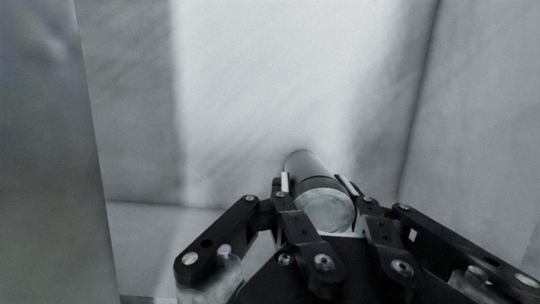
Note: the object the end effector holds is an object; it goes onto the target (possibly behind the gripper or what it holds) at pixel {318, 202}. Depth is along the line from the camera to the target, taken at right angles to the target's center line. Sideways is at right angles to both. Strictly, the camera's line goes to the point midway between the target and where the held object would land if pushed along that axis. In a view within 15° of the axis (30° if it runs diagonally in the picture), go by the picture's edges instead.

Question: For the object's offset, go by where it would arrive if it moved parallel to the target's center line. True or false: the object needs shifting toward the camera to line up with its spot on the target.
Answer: False
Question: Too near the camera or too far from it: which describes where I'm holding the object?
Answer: Too near the camera.
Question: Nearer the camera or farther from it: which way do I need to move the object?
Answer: Farther from it.
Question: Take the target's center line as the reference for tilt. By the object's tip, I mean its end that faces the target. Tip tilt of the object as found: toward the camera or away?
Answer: As found, the tip is tilted 9° toward the camera.
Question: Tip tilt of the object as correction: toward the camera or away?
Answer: As correction, the tip should be tilted 9° away from the camera.
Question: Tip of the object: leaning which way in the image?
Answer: Right
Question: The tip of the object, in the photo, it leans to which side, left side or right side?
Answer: right
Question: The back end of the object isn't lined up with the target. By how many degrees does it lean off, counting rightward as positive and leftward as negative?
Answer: -6°
